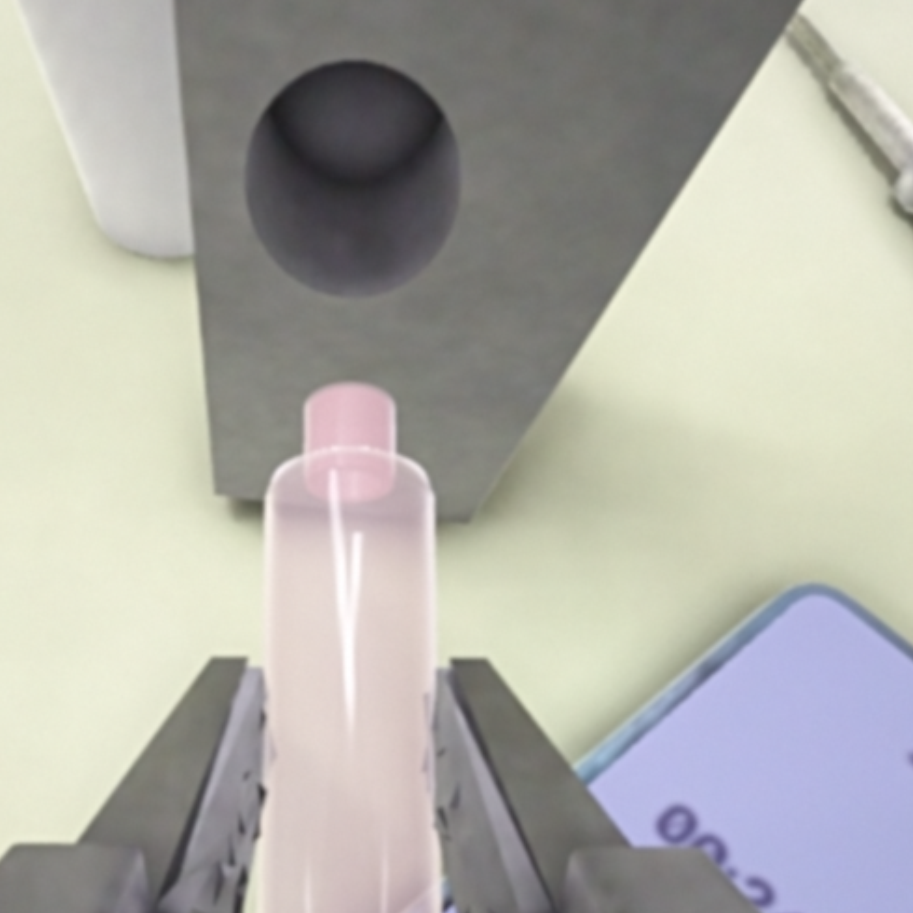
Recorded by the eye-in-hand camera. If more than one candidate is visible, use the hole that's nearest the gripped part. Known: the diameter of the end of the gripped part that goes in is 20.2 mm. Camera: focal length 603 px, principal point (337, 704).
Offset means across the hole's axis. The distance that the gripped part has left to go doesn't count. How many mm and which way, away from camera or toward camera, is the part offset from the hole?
12 mm away from the camera.

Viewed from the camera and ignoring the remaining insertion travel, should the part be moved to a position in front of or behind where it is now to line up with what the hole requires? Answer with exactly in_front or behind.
in_front

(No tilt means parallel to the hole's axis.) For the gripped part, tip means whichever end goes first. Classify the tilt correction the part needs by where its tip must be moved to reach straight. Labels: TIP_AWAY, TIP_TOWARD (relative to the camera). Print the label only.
TIP_AWAY

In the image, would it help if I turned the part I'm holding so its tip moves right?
Yes

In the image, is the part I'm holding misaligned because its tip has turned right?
No

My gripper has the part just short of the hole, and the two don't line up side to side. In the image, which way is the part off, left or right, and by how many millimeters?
Right, 1 mm

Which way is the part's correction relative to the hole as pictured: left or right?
Left

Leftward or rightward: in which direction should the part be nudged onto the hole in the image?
Leftward
